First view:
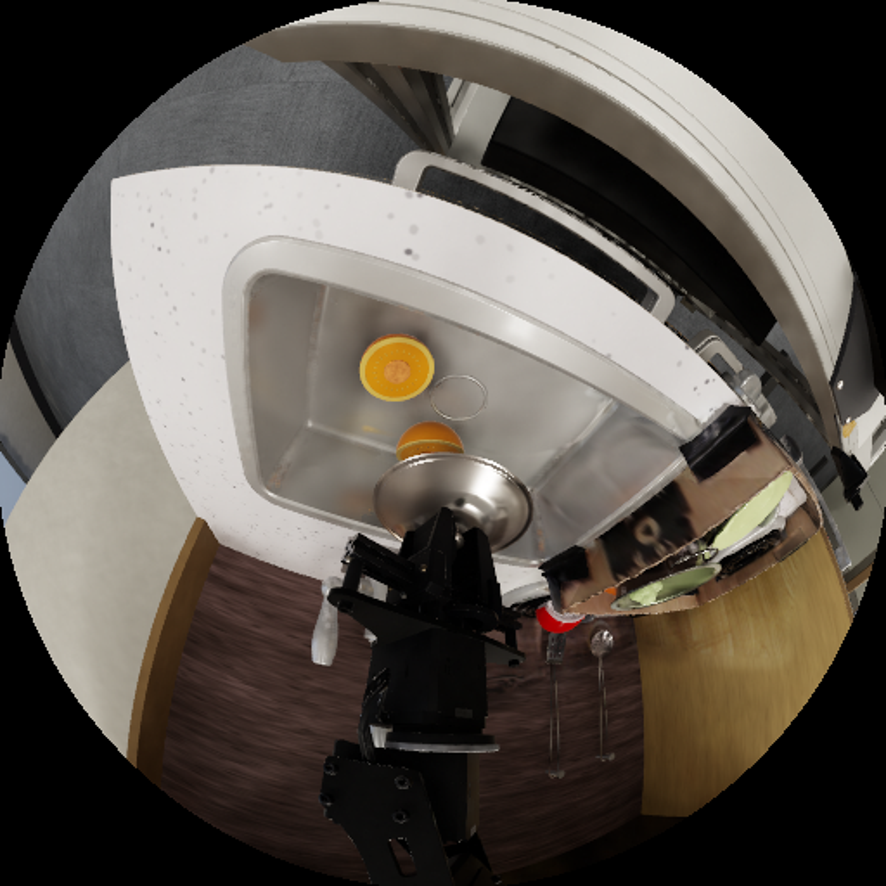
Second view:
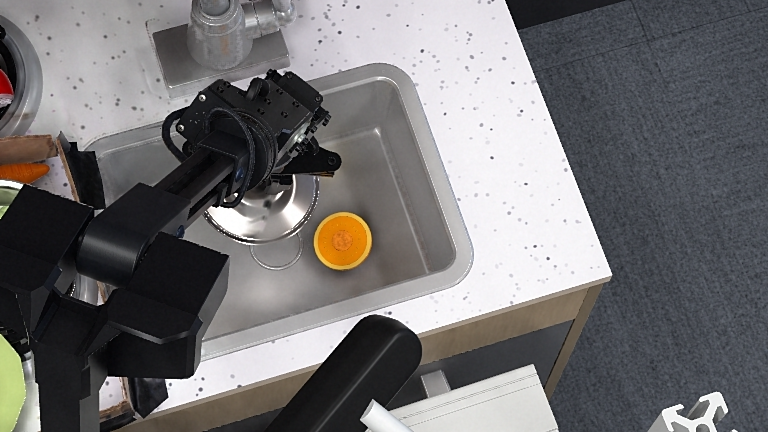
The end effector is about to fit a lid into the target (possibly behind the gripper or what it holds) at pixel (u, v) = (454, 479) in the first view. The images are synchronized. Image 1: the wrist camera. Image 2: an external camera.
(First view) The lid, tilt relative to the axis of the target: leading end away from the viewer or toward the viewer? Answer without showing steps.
away

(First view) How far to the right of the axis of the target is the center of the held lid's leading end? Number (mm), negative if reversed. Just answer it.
-0.5

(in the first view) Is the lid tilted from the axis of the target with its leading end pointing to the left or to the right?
right

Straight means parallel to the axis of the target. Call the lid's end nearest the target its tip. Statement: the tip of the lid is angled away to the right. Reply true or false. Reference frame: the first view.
true

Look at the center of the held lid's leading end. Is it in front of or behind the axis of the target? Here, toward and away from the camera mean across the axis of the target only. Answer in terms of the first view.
behind

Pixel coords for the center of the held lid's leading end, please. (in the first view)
[452, 512]

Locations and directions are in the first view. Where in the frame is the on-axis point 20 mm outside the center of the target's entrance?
[453, 513]

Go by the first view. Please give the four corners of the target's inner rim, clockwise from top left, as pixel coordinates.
[245, 265], [696, 447], [543, 565], [261, 493]

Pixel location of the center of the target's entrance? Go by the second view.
[273, 210]

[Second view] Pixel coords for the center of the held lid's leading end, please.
[256, 184]

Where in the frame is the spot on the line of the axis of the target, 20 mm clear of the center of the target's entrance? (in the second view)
[272, 199]

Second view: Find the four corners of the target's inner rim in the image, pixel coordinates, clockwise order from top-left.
[89, 156], [392, 72], [461, 265], [146, 358]

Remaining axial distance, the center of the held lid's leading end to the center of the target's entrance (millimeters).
7.0 mm

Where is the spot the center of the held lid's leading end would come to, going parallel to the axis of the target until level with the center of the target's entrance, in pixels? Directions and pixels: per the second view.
[256, 188]

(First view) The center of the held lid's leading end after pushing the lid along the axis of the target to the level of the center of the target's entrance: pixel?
[452, 501]
